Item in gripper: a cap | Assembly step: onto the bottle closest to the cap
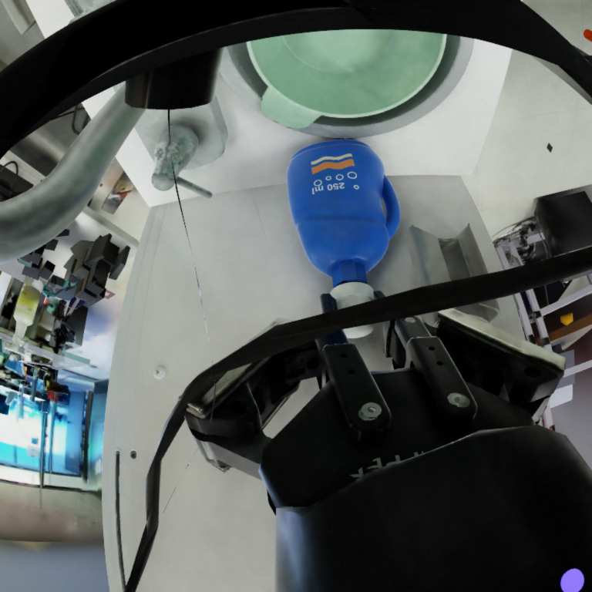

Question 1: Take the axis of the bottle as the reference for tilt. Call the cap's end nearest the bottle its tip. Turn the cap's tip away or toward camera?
toward
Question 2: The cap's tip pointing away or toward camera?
away
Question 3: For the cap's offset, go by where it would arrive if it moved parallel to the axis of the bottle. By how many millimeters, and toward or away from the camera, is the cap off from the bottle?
4.0 mm away from the camera.
